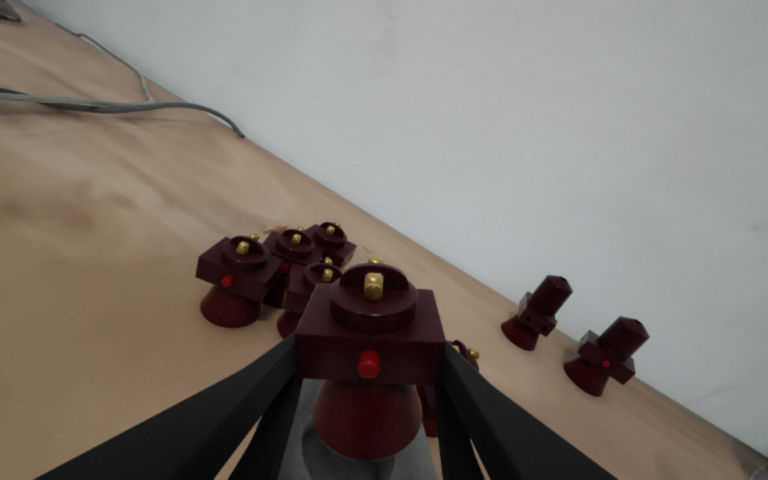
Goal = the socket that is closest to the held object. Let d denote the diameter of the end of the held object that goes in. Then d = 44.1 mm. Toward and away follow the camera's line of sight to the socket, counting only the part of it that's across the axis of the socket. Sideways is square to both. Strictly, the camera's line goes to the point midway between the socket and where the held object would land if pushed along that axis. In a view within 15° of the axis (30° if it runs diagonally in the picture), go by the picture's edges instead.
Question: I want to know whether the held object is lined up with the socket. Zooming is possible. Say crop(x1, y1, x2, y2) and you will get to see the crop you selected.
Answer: crop(220, 80, 620, 480)
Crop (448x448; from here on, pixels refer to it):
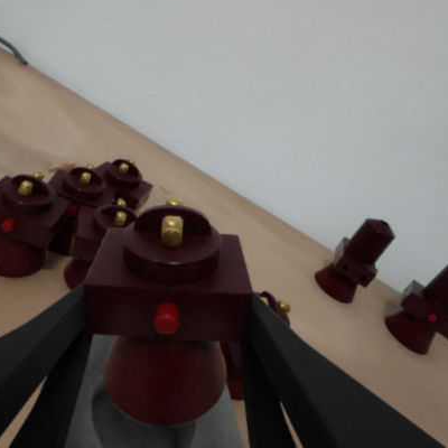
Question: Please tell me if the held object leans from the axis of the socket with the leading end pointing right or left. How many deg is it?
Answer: 20° right
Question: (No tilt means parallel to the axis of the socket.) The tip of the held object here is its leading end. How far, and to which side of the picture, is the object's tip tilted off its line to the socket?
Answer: 20° to the right
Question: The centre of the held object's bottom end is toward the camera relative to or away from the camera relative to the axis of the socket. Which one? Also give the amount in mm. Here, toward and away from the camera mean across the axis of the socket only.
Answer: 6.1 mm toward
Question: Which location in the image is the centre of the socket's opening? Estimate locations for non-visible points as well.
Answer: [145, 407]
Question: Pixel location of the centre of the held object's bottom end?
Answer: [165, 366]
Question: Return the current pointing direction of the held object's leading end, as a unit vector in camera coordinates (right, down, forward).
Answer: [-0.06, 0.94, 0.35]
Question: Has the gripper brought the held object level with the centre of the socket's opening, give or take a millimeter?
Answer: No
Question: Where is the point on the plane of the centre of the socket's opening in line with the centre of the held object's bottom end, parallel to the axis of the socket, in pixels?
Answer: [135, 417]
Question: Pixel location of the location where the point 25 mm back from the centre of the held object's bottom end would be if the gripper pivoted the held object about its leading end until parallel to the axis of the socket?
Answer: [192, 321]
